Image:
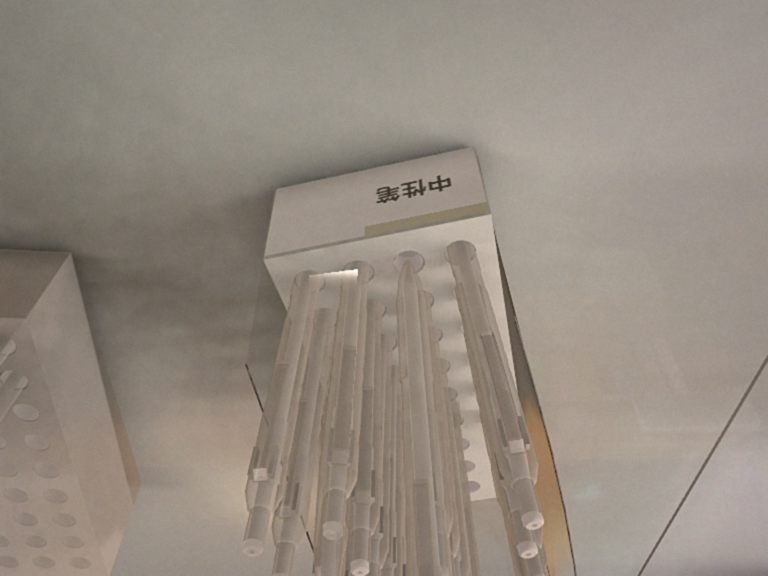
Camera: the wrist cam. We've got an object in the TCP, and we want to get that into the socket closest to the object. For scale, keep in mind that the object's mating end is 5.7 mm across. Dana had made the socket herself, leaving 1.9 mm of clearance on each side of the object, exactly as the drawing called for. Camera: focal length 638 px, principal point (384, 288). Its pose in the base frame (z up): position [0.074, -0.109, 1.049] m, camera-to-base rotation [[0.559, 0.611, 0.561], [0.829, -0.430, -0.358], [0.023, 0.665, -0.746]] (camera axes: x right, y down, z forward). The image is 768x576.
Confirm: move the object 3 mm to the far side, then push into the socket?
Yes. It's already straight, so go ahead.
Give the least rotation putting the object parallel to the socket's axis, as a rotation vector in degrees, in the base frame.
[-1, -1, 0]
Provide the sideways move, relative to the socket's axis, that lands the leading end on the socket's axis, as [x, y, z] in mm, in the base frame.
[2.5, -1.1, 0.0]
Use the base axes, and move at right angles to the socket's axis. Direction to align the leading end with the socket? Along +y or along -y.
-y
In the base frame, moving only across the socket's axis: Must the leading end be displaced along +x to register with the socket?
yes
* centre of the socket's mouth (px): (408, 263)
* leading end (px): (407, 259)
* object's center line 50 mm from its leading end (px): (416, 379)
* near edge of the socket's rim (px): (407, 251)
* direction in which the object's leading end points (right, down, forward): [-0.02, -0.68, 0.73]
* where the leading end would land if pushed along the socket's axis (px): (407, 256)
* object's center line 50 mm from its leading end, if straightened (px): (417, 377)
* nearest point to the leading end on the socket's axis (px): (409, 265)
